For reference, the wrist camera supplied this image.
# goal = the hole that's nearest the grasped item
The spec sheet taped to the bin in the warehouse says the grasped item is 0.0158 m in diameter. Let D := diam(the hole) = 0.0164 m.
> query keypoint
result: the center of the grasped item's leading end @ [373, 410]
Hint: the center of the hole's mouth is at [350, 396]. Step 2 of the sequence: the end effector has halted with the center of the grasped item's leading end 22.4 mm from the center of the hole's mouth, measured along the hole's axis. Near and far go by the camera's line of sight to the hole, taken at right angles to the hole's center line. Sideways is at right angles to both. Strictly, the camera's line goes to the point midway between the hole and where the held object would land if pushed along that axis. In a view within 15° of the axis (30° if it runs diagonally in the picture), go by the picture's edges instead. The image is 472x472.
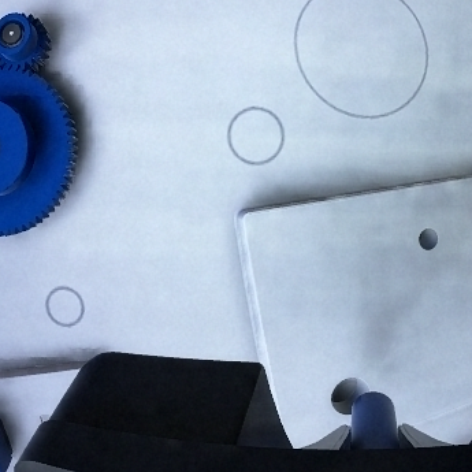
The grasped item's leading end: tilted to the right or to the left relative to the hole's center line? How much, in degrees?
17 degrees right

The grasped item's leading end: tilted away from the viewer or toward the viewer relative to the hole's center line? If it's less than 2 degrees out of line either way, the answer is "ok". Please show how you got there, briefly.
Leading end at [373, 410]
20 mm back along its center line: [374, 434]
If it were straight, that would be at [397, 432]
The difference has a component of 12.2 px toward the viewer
At about 2.33 px/mm, that's 12.2 / 2.33 = 5.2 mm
Its back end leans asin(5.2 / 20) = 15° that way, so its leading end points away from the viewer
So: Away

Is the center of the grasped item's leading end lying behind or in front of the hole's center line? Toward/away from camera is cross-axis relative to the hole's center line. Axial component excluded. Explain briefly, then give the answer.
Leading end at [373, 410], hole at [350, 396]
Gap along the axis ≈ 22.4 mm
Pushed straight in, it lands at [350, 389]
Its miss has a component of 5.5 px toward the viewer
Scale that way ≈ 2.07 px/mm
Offset = 5.5 / 2.07 = 2.7 mm
So: In front
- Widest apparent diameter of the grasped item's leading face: 43 px
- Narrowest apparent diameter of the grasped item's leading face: 37 px
